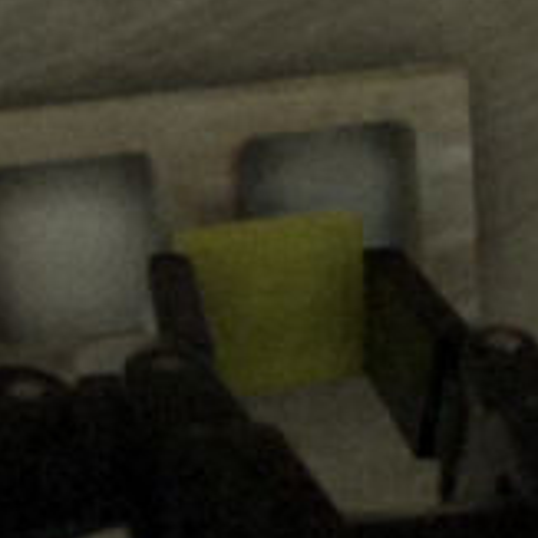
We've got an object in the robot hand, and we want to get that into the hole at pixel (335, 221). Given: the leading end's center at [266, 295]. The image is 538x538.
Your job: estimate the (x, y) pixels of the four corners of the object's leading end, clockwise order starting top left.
[173, 228], [345, 206], [352, 356], [187, 381]
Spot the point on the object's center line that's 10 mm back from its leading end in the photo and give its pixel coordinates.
[278, 312]
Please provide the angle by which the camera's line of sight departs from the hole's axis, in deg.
21°
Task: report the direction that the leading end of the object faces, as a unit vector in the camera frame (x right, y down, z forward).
[-0.04, -0.10, 0.99]
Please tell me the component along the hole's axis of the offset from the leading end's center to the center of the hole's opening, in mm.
5.5 mm
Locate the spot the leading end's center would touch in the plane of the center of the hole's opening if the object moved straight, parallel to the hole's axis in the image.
[259, 288]
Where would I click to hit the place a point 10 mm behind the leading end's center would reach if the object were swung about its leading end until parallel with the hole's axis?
[281, 309]
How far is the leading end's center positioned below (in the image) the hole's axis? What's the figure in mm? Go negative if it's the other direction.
12.3
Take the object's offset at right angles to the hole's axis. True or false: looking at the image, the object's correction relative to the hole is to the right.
True
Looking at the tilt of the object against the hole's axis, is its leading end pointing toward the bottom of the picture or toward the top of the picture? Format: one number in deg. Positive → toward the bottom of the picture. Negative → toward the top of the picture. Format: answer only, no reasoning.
-3
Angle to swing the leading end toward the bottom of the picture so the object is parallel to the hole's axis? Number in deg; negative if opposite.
3
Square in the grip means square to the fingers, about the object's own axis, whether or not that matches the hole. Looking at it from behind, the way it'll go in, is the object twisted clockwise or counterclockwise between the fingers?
counterclockwise
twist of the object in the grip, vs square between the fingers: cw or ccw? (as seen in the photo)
ccw
